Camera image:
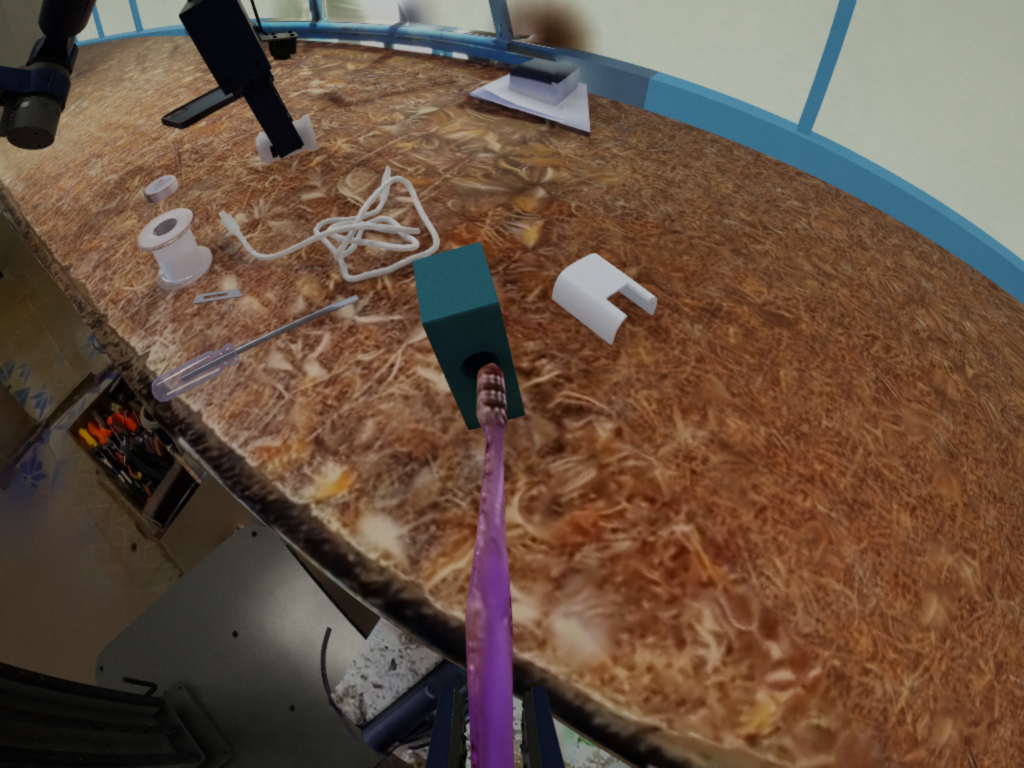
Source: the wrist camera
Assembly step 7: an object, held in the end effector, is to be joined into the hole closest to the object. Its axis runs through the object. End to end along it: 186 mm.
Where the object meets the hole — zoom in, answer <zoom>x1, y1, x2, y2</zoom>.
<zoom>420, 310, 590, 480</zoom>
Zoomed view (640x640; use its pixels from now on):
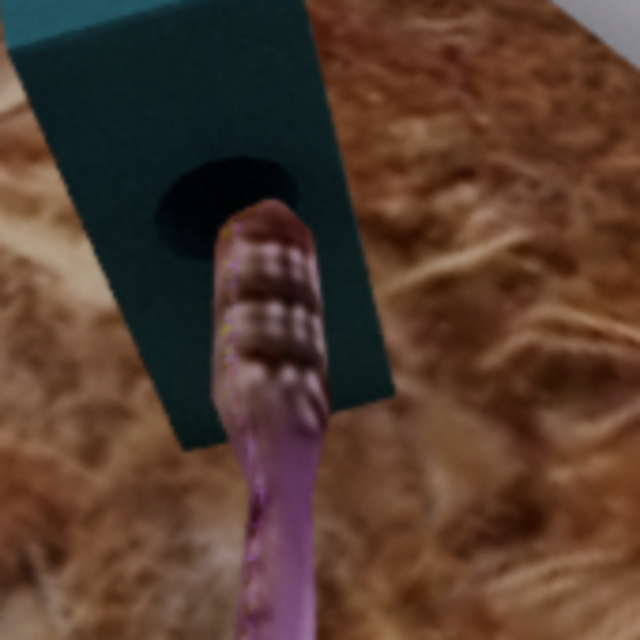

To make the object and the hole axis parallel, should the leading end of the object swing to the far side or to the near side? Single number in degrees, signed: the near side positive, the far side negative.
7

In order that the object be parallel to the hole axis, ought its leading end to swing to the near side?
Yes

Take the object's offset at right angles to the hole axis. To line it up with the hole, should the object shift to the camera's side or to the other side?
the other side

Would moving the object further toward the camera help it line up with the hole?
No
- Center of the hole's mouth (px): [224, 210]
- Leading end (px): [266, 220]
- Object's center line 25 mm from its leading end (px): [265, 391]
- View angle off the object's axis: 47 deg
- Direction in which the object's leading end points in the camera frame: [-0.03, -0.76, 0.65]
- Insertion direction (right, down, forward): [-0.23, -0.79, 0.56]
